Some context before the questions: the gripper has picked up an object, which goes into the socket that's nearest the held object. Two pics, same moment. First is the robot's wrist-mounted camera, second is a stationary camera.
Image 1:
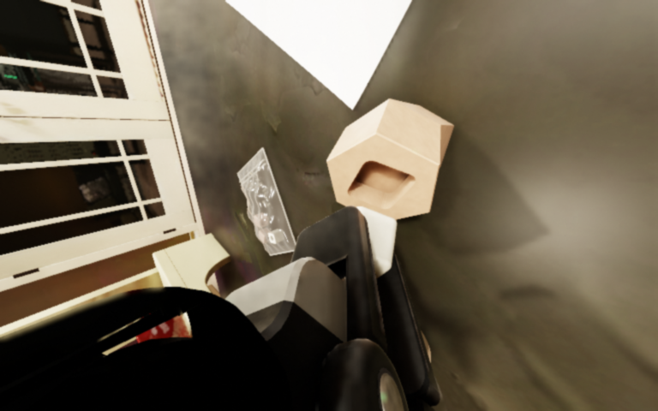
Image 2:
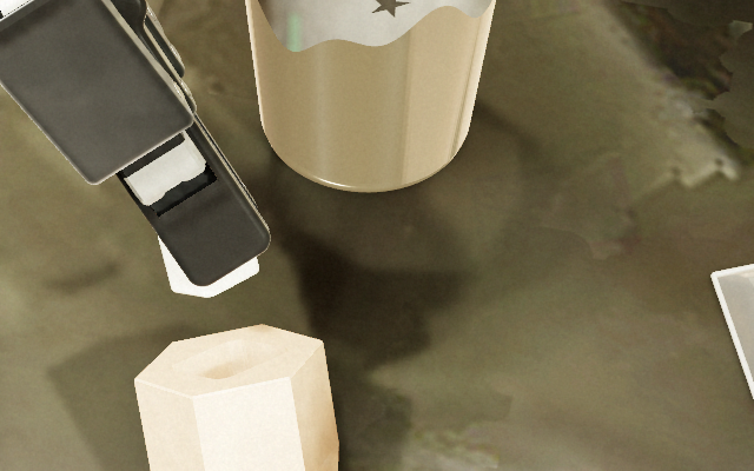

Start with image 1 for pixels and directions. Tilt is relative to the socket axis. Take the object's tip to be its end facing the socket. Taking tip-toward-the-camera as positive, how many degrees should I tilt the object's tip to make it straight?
6 degrees
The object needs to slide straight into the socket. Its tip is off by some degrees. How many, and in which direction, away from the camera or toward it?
6 degrees, away from the camera.
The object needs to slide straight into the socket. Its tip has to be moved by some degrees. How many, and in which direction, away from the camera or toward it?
6 degrees, toward the camera.
